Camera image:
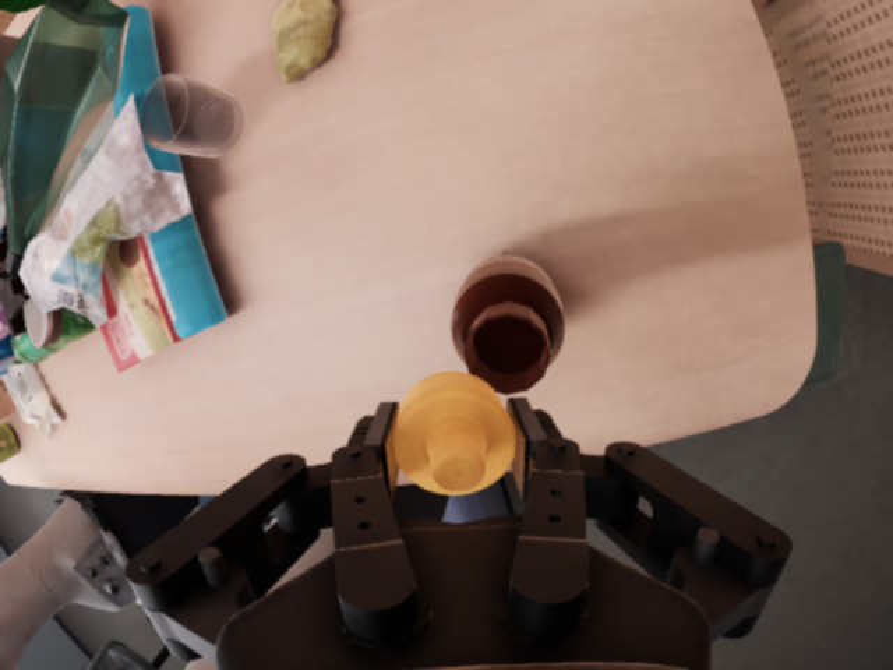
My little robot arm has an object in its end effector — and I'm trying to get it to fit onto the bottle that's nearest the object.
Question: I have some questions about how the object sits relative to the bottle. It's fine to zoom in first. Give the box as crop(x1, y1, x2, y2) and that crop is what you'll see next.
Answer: crop(330, 200, 630, 500)
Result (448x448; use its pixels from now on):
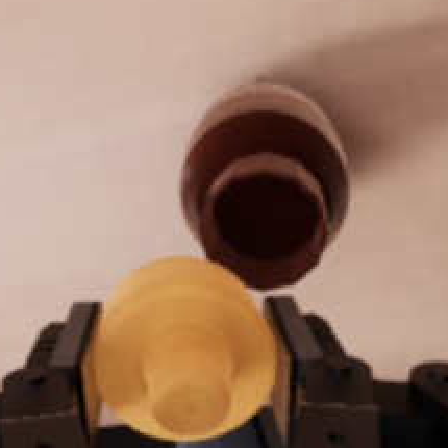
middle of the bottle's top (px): (263, 231)
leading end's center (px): (180, 325)
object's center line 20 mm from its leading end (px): (181, 369)
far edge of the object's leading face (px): (164, 388)
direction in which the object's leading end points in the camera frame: [-0.01, -0.30, 0.95]
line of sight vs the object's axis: 28.5 degrees
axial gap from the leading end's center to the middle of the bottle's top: 25.2 mm
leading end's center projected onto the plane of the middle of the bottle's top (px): (195, 284)
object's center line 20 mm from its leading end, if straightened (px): (164, 367)

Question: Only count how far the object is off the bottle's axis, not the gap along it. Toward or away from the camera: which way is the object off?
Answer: Away from the camera

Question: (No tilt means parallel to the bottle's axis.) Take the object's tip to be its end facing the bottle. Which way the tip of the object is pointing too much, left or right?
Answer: It points too much to the left.

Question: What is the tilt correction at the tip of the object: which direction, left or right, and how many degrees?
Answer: Right, 10.7°
